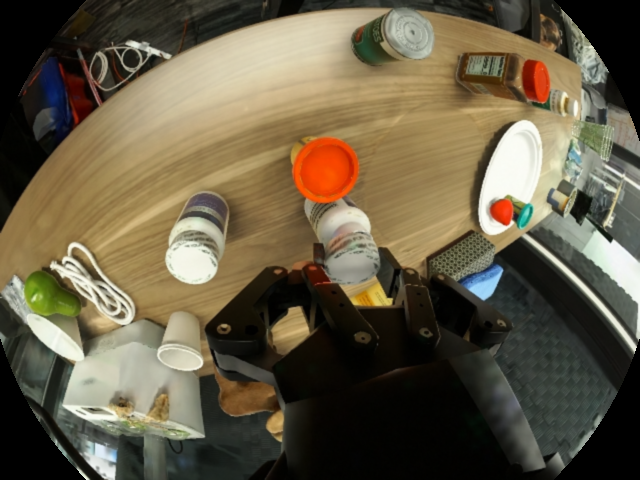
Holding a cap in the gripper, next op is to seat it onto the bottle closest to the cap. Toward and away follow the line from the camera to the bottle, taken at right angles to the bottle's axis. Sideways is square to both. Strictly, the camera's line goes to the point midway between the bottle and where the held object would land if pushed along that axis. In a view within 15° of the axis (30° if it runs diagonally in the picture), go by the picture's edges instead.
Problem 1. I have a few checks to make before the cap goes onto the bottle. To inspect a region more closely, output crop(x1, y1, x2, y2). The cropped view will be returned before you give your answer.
crop(290, 190, 400, 300)
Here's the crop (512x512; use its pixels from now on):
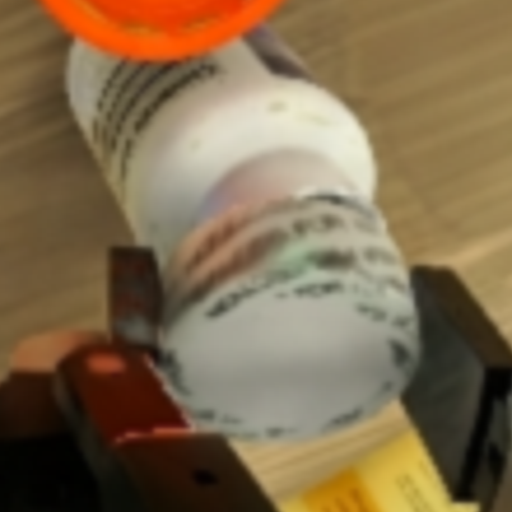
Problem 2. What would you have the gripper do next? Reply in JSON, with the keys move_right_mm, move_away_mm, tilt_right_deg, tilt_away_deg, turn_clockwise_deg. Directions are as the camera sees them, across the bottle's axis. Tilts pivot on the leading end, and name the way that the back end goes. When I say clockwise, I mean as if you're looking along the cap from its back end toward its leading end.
{"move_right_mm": 4.6, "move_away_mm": 6.2, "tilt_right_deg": 17, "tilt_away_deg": 1, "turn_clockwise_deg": 0}
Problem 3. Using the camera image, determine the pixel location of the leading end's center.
(281, 285)
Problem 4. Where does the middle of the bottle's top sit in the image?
(304, 268)
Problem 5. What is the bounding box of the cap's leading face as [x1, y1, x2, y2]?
[159, 192, 402, 365]
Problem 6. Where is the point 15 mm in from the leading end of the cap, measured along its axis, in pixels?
(291, 357)
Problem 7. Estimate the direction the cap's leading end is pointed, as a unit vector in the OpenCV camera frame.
[0.00, -0.67, 0.74]
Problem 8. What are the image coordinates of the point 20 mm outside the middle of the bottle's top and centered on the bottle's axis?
(354, 343)
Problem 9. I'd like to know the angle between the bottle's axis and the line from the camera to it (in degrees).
43°
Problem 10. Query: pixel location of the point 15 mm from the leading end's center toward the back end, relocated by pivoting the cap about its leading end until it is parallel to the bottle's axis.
(319, 344)
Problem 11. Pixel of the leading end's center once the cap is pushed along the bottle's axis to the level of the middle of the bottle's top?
(265, 260)
